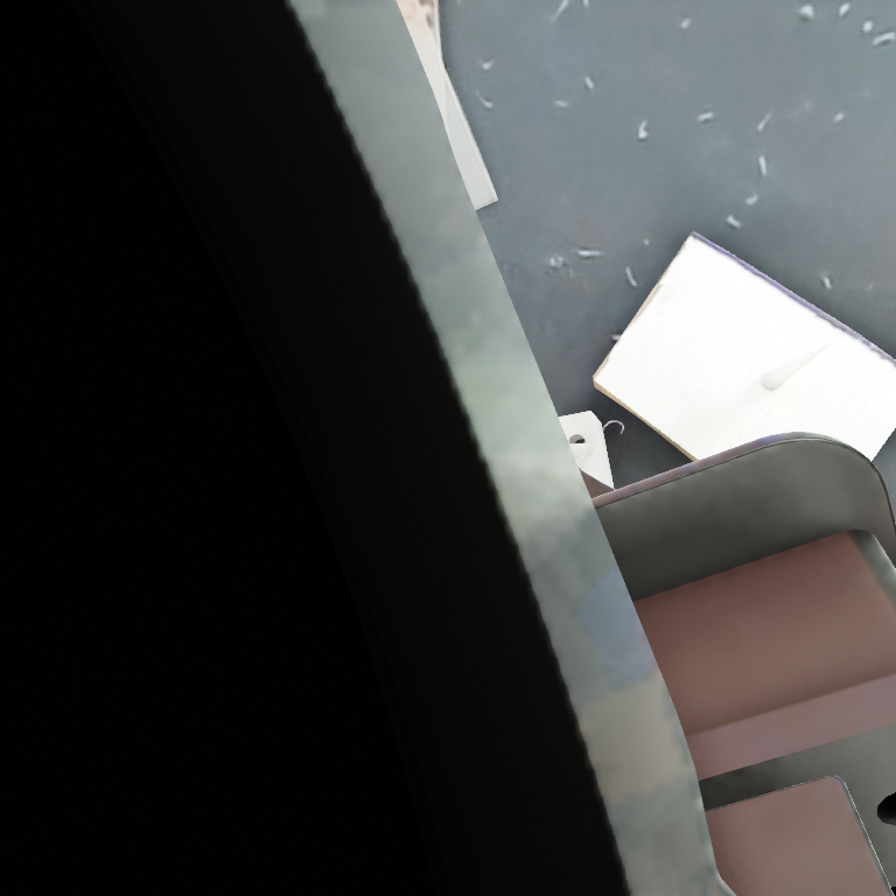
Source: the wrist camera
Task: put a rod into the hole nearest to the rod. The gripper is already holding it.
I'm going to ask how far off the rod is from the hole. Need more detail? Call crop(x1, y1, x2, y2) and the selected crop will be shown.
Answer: crop(520, 380, 640, 500)
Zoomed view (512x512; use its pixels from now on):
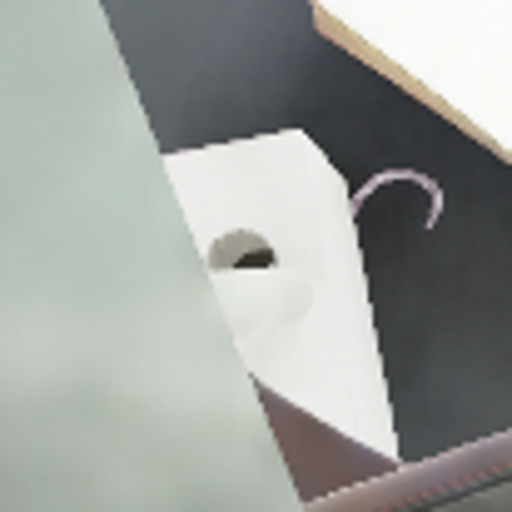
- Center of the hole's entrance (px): (240, 266)
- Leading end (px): (283, 296)
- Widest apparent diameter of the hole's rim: 76 px
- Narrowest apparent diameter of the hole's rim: 75 px
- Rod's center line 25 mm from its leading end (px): (259, 302)
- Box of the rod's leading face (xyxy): [252, 266, 313, 326]
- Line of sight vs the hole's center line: 8°
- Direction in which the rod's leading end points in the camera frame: [0.21, -0.02, 0.98]
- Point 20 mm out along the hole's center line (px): (211, 243)

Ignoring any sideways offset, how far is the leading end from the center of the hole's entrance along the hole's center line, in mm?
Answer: Can't tell exactly when looking along the axis: probably 0 to 23 mm. A side view would settle it.
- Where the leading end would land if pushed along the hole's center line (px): (283, 297)
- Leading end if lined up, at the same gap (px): (239, 266)

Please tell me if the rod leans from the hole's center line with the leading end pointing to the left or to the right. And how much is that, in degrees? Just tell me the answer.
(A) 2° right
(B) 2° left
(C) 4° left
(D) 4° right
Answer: B

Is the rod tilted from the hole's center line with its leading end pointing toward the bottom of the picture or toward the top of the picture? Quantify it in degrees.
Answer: 6° up

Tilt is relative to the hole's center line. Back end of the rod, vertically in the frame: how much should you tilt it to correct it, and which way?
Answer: 6°, up

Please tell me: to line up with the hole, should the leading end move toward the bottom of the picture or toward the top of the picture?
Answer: Up

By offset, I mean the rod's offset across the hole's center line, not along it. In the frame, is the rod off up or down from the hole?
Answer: down
